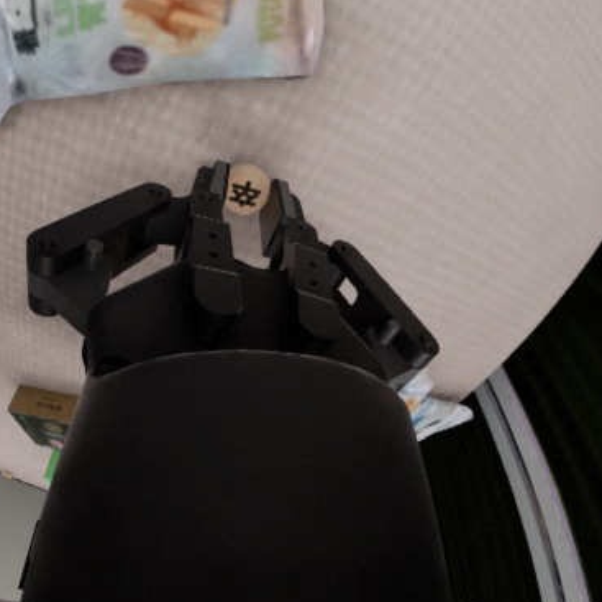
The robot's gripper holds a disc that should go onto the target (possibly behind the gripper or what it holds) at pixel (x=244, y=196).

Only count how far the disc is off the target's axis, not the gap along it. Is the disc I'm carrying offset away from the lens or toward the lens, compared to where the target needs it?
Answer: It's offset toward the lens.
